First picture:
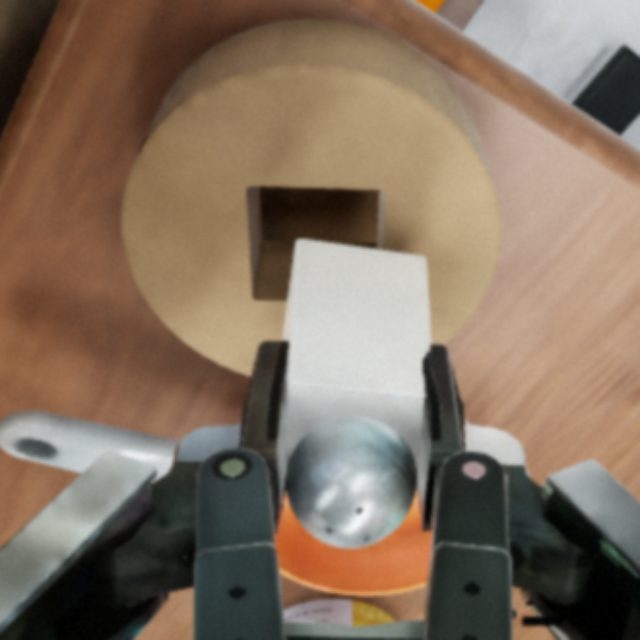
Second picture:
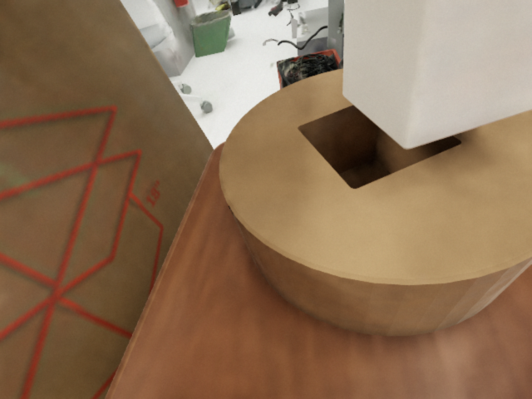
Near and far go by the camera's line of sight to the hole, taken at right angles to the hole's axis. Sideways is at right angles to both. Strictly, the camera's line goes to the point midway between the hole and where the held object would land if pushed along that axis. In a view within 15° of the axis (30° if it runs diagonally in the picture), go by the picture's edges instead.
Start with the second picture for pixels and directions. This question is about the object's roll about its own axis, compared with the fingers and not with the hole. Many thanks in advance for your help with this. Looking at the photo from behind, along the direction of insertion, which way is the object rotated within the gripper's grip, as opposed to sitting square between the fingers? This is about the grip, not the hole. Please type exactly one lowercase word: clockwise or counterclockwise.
clockwise
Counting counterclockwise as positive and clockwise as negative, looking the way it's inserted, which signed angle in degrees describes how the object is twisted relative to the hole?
-7.5°
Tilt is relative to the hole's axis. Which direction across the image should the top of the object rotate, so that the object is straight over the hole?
Right
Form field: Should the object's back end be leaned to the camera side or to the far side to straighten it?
The back end should be leaned 3.1° to the camera side.
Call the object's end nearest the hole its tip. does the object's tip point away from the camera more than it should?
no
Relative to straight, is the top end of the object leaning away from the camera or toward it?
It leans 3.1 degrees away from the camera.
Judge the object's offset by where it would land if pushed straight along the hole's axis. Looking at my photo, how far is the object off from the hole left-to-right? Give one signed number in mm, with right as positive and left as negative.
+13.5 mm
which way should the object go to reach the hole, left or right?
left
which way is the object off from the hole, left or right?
right
